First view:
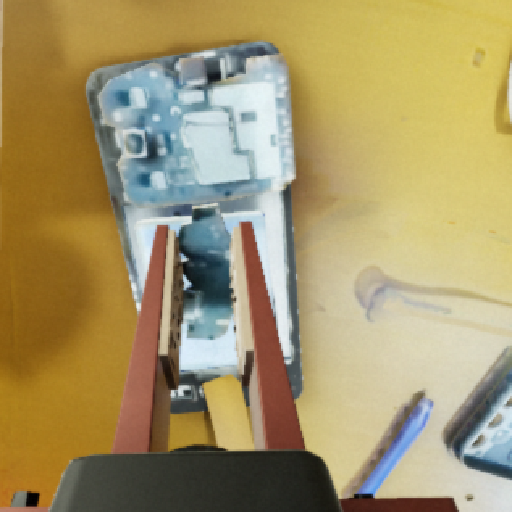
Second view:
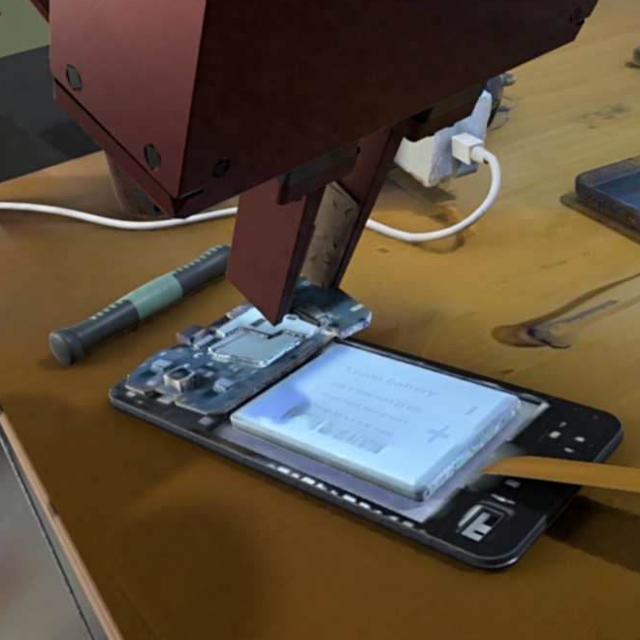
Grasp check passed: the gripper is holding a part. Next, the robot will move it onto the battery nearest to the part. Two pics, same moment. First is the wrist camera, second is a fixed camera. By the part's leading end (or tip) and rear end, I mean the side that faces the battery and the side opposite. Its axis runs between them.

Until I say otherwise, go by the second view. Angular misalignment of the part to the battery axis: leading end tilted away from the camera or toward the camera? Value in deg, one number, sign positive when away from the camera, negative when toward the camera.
0.6

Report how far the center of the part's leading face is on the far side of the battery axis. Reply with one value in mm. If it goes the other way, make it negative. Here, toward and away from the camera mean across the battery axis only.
17.3

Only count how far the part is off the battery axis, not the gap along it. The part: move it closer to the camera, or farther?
Closer

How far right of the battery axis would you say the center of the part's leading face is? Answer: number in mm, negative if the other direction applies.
-14.8

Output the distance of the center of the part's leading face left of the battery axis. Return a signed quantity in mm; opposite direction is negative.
14.8
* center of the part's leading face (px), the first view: [209, 275]
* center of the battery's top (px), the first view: [211, 297]
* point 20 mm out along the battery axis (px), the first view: [211, 320]
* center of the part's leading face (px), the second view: [309, 304]
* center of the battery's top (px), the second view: [370, 406]
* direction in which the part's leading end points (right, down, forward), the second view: [0.12, 0.80, 0.58]
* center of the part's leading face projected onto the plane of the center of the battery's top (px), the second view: [321, 383]
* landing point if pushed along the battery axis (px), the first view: [209, 248]

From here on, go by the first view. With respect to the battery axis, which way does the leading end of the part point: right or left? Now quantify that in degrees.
0.4° left

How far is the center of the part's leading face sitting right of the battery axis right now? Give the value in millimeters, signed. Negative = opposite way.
-0.4
